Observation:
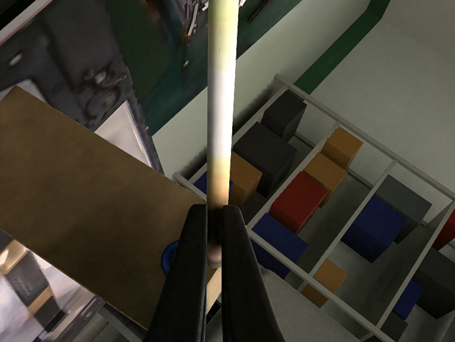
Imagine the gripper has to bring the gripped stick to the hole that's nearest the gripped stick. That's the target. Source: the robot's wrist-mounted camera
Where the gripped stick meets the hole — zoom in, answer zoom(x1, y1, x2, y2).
zoom(150, 130, 350, 330)
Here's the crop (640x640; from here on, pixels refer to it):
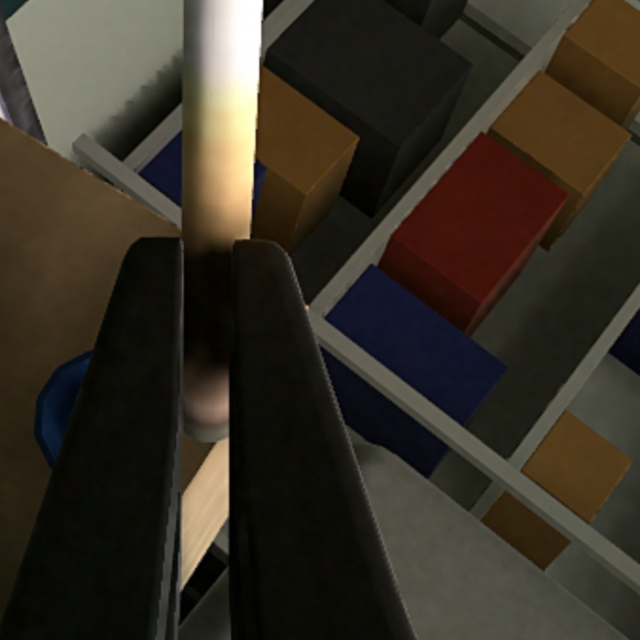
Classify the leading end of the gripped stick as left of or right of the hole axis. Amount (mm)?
right, 8 mm
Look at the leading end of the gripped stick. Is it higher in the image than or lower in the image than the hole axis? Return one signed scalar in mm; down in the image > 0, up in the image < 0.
1
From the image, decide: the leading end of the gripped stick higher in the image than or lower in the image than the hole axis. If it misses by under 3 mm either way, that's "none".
none
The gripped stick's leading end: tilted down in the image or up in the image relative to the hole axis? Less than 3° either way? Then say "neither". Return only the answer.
down
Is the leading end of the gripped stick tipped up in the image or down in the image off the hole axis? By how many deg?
down, 24°
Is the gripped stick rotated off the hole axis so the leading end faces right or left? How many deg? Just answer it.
left, 2°
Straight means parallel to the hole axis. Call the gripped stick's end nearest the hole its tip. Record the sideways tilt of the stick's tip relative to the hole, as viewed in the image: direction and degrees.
Left, 2°
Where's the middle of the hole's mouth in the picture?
[104, 418]
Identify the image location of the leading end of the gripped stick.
[209, 416]
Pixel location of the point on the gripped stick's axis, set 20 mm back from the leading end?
[215, 238]
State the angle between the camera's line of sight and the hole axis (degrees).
13°
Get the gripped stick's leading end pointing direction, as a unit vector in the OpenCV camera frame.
[-0.03, 0.72, 0.69]
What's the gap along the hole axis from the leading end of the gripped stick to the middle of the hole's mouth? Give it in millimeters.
Can't tell exactly when looking along the axis: roughly 1 to 15 mm. A look from the side would settle it.
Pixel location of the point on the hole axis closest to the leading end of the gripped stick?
[100, 407]
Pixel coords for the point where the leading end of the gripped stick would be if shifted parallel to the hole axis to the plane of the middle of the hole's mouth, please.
[210, 427]
